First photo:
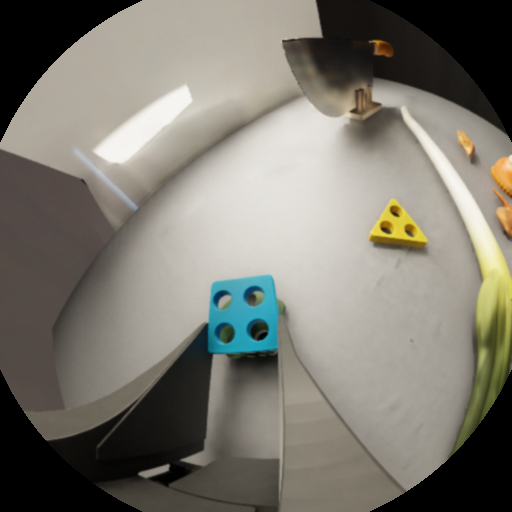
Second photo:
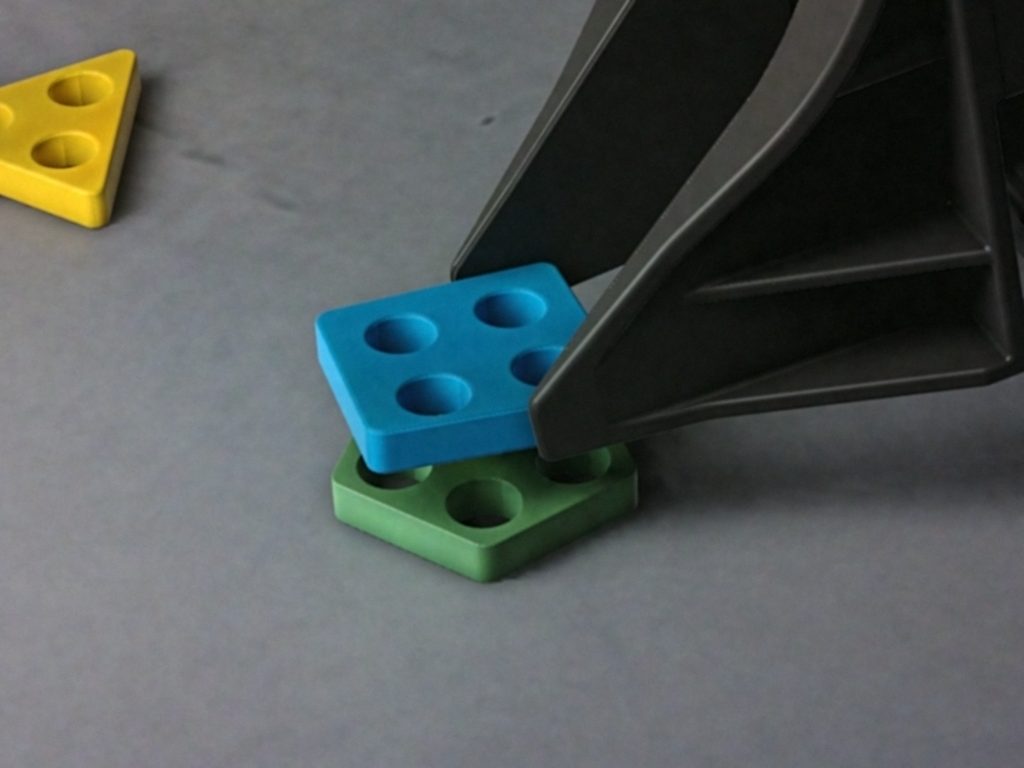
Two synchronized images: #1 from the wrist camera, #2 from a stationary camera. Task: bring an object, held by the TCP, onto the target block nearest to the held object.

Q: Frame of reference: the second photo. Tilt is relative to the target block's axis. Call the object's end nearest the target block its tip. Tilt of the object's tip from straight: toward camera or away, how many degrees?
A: Toward, 4.1°
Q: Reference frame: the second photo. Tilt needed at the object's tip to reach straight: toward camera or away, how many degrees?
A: Away, 4.1°
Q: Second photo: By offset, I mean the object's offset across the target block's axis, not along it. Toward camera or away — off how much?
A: 1 mm away from the camera.
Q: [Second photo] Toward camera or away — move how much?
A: 1 mm toward the camera.
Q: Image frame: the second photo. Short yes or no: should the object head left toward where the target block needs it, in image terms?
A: No
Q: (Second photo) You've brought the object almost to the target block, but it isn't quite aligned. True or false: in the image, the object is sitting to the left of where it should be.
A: True
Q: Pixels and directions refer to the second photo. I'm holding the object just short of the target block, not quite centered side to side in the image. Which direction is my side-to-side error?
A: Leftward.
